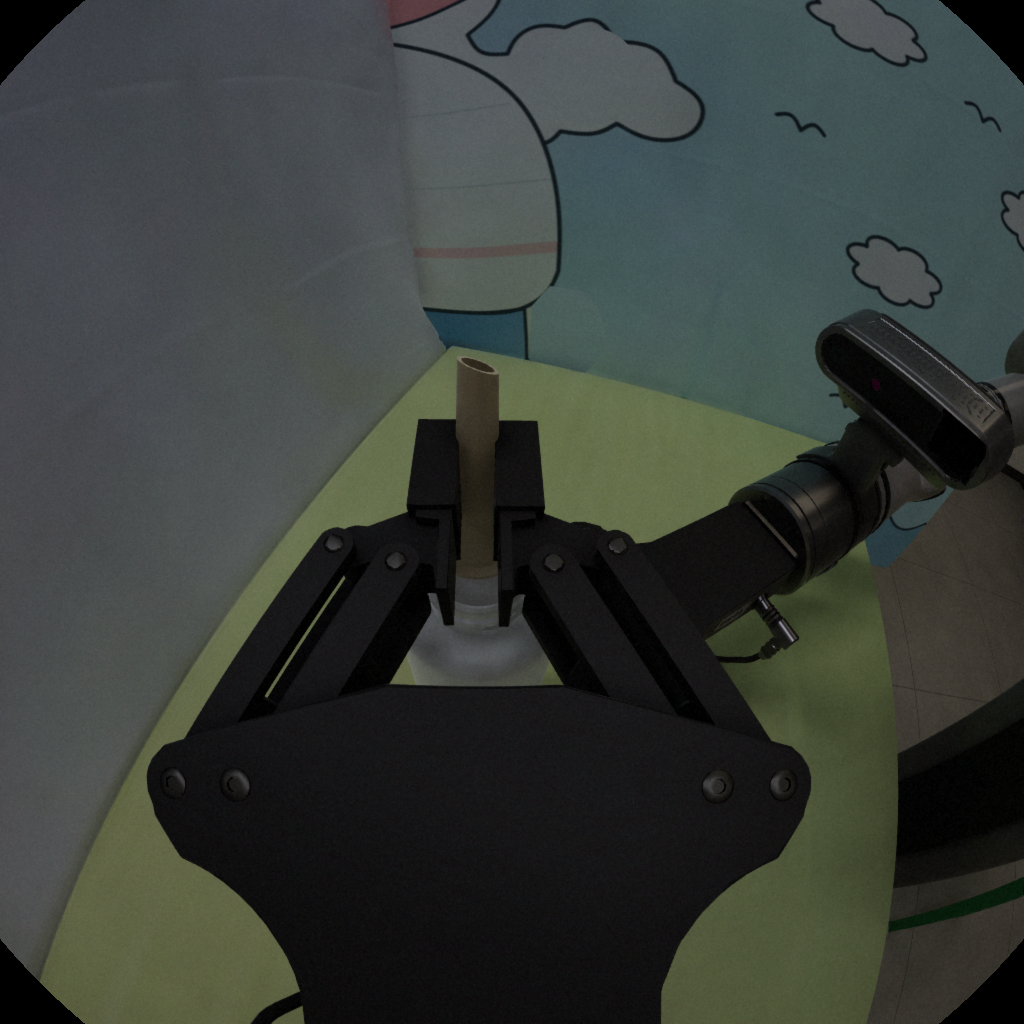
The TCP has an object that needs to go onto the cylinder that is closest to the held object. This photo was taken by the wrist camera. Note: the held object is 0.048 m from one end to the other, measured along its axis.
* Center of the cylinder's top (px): x=478, y=565
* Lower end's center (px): x=477, y=539
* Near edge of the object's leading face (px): x=477, y=579
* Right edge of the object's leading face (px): x=524, y=539
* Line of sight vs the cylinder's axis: 36.0°
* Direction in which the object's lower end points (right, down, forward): [-0.06, 0.63, 0.78]
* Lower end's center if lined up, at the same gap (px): x=478, y=561
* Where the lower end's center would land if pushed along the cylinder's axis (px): x=477, y=542

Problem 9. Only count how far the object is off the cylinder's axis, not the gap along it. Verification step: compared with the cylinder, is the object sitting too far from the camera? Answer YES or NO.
YES

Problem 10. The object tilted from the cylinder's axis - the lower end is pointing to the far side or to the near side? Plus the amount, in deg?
Far side, 3.7°

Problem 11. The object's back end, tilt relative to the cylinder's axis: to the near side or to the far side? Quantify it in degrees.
Near side, 3.7°
